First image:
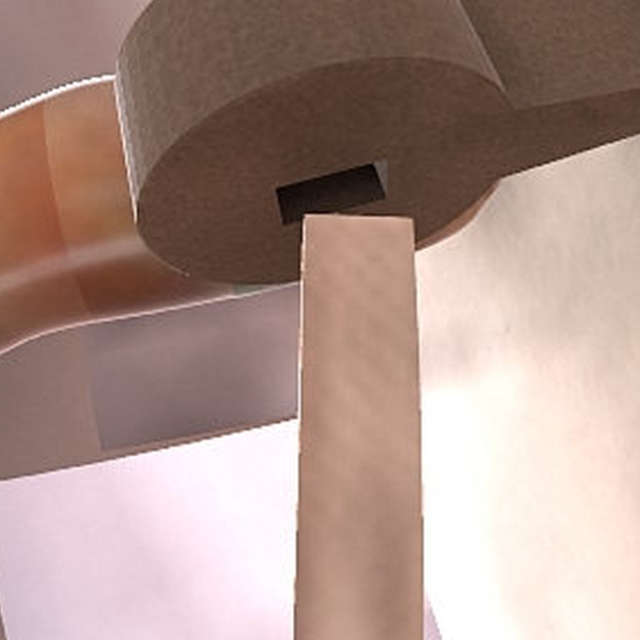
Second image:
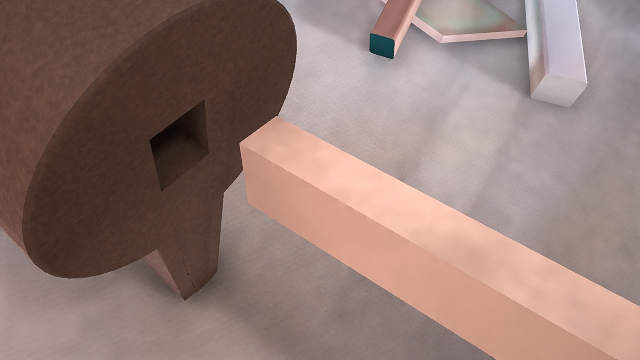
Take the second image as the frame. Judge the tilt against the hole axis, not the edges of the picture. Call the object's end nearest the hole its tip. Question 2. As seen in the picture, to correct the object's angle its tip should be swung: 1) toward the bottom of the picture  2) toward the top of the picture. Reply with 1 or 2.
2
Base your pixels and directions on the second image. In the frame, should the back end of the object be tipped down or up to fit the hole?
down
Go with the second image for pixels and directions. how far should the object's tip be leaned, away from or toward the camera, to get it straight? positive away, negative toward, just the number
-13°
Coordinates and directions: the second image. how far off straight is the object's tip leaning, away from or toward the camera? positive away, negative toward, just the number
+13°
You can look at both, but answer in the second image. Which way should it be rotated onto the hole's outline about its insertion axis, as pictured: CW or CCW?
CCW
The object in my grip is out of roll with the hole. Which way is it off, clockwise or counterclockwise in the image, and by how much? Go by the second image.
Clockwise, by 7°.
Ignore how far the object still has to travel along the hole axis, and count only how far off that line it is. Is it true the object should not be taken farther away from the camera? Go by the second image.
Yes
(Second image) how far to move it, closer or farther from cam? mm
closer, 4.7 mm
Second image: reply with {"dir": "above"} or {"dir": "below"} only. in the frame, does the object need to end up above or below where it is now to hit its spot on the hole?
{"dir": "below"}
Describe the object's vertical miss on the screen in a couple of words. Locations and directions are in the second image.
Too far up
